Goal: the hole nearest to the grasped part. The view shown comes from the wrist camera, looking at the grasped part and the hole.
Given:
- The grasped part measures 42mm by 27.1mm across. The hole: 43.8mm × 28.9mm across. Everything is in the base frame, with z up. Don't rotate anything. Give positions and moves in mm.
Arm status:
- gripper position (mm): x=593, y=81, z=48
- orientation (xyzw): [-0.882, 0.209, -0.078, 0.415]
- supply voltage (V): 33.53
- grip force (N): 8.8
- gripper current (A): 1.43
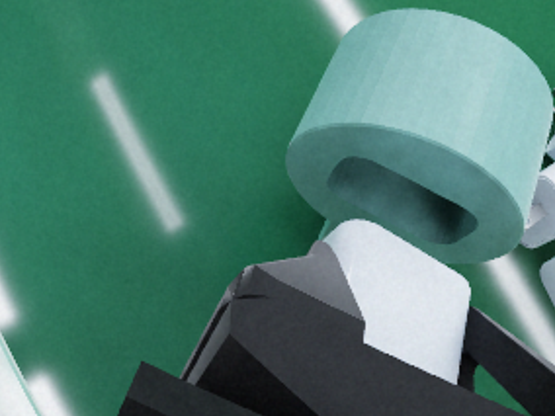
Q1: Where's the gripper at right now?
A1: x=593, y=81, z=48
